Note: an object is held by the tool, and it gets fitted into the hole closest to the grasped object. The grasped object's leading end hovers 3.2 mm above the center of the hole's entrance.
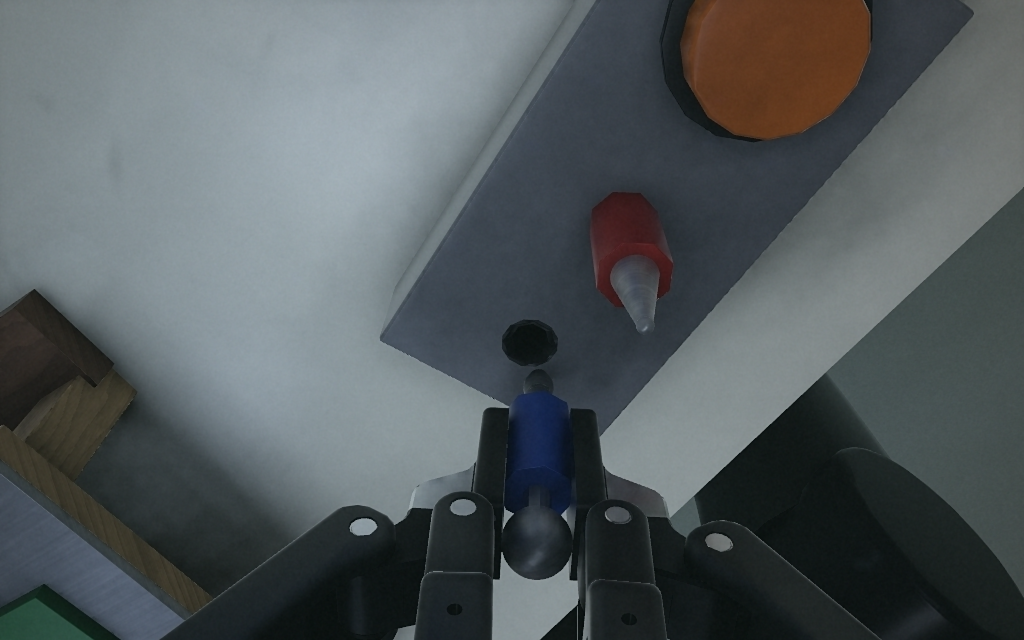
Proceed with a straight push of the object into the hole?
Not yet. Shift the object 2.5 mm left and 8.5 mm closer to the camera. Then slide it straight in.
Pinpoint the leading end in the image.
[538, 376]
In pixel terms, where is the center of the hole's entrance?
[529, 343]
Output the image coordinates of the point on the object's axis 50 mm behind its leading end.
[537, 507]
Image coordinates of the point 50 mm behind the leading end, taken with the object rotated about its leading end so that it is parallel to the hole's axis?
[538, 508]
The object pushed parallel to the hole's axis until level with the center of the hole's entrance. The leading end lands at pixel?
[538, 369]
